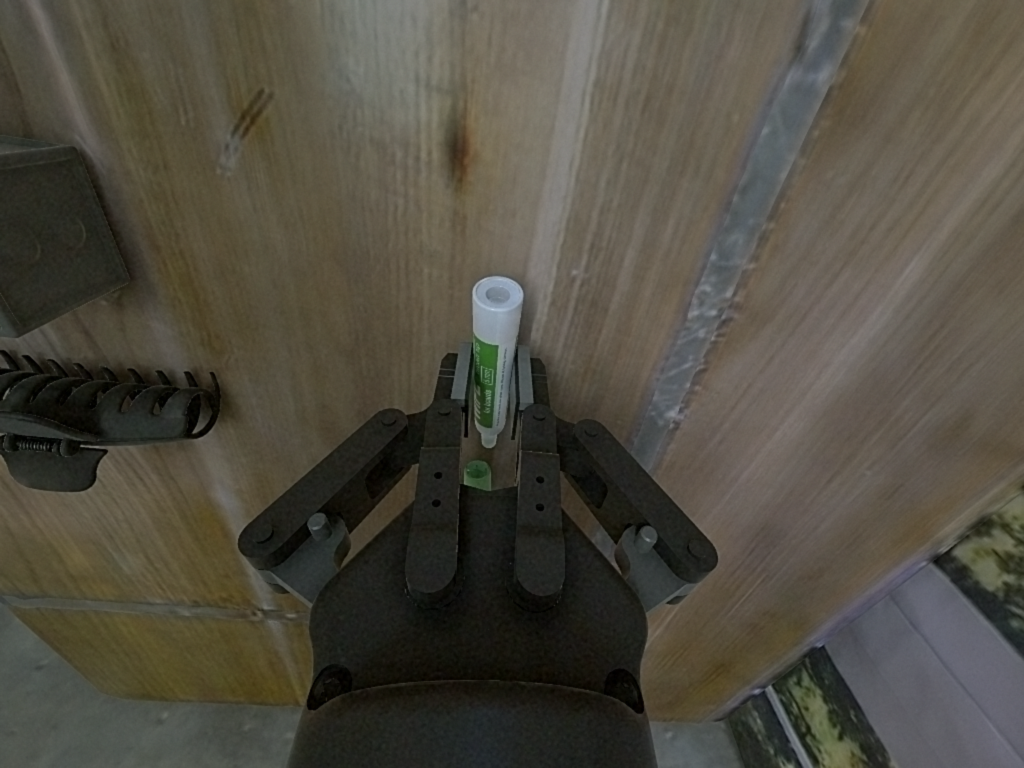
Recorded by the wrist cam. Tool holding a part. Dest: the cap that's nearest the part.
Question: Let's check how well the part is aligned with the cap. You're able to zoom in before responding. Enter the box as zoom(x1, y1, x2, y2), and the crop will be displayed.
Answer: zoom(430, 370, 550, 490)
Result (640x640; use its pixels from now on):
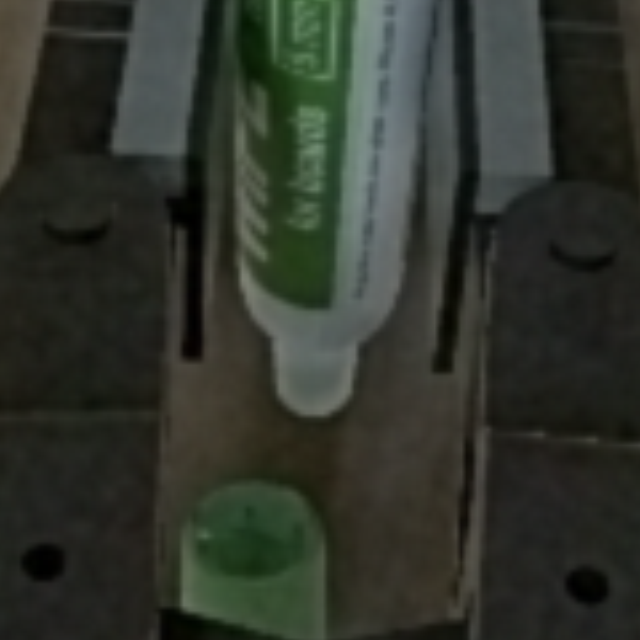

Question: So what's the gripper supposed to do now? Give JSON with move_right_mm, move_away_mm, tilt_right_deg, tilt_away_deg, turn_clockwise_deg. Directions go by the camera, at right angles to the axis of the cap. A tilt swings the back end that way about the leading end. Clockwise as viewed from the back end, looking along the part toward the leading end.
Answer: {"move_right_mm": -5.3, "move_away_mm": -4.4, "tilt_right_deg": -1, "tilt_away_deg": 18, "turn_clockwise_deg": 0}

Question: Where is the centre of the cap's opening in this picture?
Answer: x=253, y=532

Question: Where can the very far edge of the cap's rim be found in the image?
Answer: x=254, y=488

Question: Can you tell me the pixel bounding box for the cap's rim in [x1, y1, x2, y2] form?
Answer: [193, 488, 313, 578]

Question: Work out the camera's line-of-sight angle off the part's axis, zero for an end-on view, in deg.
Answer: 28°

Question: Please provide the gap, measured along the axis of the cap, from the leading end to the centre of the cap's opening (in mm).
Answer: 13.8 mm

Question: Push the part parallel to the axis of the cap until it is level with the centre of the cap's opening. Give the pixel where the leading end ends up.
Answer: x=301, y=503
